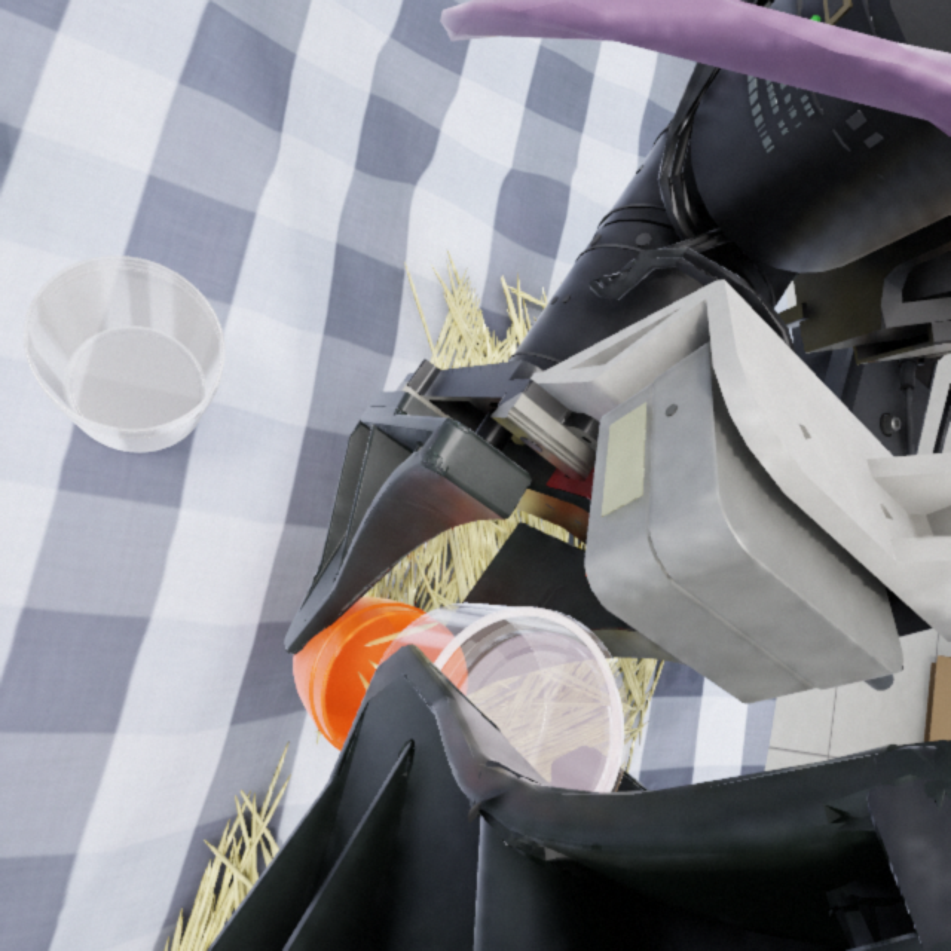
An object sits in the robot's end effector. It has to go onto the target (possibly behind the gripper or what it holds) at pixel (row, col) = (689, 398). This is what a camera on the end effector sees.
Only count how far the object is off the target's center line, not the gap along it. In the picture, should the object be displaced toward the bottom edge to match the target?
Yes
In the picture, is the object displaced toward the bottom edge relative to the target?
No
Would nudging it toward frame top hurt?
Yes
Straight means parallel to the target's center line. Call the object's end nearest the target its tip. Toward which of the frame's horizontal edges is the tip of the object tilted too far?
Toward the bottom edge
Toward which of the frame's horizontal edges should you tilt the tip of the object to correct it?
Toward the top edge
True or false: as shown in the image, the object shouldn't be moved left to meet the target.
False
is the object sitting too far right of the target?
yes
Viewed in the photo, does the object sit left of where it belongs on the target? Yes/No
No
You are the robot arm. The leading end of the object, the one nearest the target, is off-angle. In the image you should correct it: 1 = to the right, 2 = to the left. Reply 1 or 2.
1
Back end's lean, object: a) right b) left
a
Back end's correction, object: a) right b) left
b
